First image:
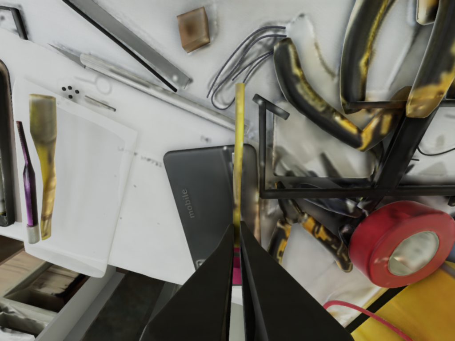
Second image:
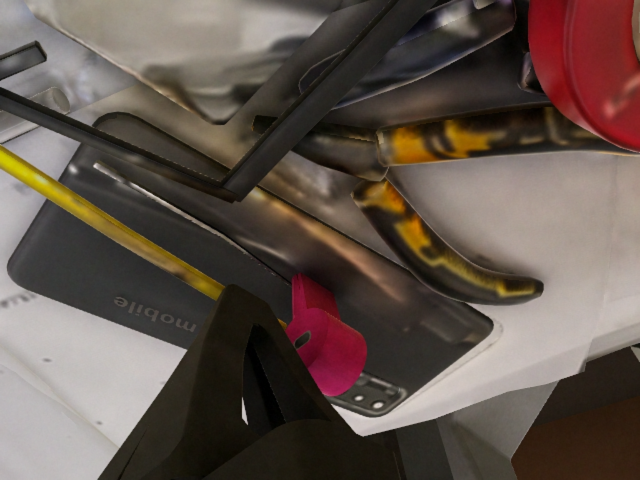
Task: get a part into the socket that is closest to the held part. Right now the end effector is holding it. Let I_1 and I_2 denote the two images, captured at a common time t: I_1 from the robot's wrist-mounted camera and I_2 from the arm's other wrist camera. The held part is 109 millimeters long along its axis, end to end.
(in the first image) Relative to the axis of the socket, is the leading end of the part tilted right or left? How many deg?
0°

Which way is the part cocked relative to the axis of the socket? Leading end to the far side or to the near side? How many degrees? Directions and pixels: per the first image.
Near side, 3°

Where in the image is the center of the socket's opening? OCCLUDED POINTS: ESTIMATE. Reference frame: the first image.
(236, 254)

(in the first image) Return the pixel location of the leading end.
(236, 246)

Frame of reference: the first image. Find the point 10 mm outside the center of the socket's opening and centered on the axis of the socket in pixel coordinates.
(237, 244)

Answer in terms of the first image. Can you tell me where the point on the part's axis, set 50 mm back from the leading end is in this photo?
(237, 185)

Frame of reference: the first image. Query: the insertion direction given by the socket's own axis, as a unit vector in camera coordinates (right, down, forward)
[0.00, 0.93, 0.37]

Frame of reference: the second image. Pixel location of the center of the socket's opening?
(302, 340)

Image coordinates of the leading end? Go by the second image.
(281, 330)

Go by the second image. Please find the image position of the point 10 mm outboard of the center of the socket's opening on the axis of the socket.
(277, 326)

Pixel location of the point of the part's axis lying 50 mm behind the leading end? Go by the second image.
(137, 240)

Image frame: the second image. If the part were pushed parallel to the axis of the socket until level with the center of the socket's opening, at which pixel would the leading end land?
(301, 341)

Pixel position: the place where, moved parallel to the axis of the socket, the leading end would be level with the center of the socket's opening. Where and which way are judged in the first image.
(236, 254)
